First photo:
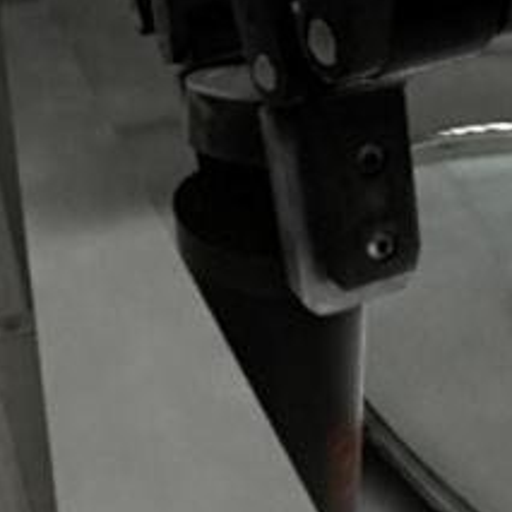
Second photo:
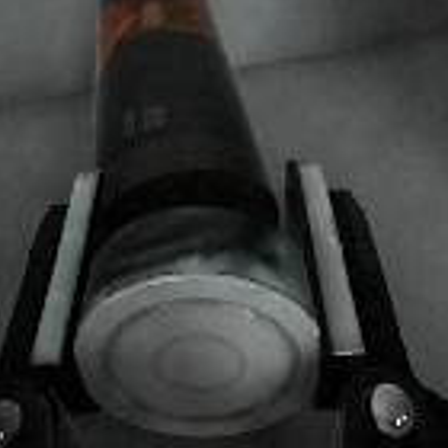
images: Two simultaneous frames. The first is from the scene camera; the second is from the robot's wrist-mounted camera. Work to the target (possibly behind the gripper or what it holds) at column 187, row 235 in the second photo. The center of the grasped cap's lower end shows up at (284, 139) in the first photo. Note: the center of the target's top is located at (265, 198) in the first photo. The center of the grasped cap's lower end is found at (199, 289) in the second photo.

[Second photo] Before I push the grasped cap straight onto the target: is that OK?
Not yet. Swing the grasped cap's rear end 9° to the right and 8° away from the viewer, pivoting on its leading end. Shift the grasped cap 0.8 mm to the left and 4.3 mm away from the viewer. Then guide it straight on.
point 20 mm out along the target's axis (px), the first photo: (262, 113)
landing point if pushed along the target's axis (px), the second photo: (189, 222)
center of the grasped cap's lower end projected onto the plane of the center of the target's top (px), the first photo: (286, 195)
